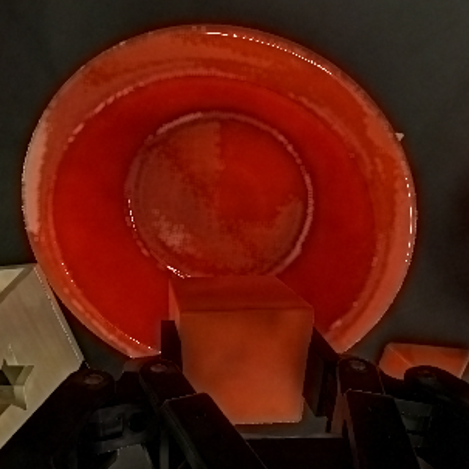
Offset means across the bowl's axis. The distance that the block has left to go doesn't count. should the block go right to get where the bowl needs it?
no

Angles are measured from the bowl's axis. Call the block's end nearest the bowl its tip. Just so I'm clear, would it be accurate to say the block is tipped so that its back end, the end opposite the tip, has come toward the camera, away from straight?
Yes

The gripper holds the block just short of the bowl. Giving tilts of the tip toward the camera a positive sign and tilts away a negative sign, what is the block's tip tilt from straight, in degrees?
-19°

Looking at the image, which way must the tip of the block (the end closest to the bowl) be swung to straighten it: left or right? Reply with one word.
right

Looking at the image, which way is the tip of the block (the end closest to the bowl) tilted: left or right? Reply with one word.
left

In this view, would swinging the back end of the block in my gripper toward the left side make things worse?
No

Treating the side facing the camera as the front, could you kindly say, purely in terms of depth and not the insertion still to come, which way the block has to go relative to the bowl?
Toward the front
